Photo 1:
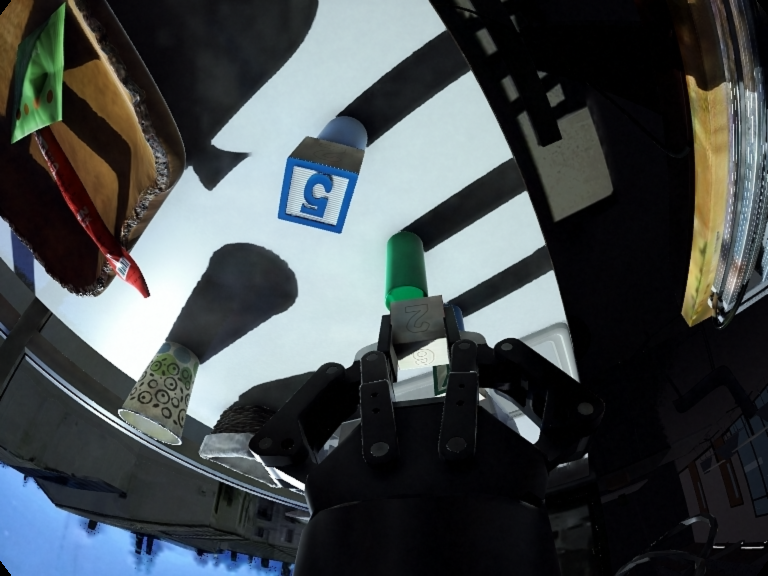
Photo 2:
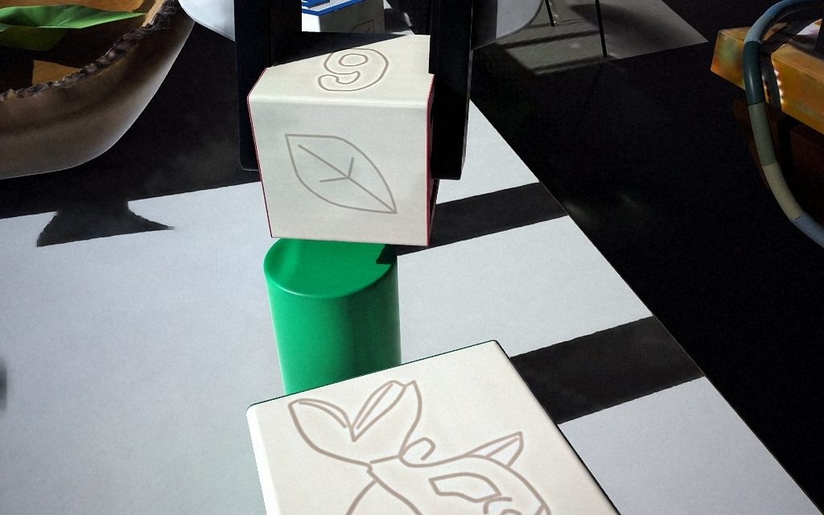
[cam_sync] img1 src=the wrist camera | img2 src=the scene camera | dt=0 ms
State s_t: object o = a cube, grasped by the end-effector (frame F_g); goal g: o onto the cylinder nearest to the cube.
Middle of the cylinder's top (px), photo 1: [406, 302]
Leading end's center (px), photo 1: [418, 312]
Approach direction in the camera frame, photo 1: [0.03, -0.67, 0.74]
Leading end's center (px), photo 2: [362, 200]
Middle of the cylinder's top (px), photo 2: [330, 254]
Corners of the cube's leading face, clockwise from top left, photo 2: [305, 160], [442, 166], [430, 249], [271, 239]
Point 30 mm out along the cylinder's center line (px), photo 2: [317, 124]
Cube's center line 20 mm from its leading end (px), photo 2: [356, 113]
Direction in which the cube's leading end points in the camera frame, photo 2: [0.01, 0.78, 0.63]
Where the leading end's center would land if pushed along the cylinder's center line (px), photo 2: [365, 251]
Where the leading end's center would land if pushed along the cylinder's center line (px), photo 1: [417, 298]
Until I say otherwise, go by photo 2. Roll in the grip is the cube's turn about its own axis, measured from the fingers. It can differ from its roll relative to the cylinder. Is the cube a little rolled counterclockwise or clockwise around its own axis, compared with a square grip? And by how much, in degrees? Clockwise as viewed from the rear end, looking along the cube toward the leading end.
0°
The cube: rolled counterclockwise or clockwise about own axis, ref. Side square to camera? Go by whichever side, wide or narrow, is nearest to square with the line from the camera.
Clockwise
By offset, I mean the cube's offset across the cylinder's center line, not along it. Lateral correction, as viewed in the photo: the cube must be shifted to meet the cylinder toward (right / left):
Left
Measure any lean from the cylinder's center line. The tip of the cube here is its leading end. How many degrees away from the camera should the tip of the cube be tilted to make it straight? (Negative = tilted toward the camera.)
-5°
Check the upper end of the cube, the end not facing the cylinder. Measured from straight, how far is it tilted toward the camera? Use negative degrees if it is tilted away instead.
5°
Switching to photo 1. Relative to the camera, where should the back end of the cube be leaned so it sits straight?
Toward the camera
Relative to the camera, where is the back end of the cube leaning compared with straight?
Away from the camera
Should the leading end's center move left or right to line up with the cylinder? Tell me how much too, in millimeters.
7 mm left
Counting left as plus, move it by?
7 mm
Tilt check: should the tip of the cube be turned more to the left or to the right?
right
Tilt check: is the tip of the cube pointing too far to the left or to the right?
left
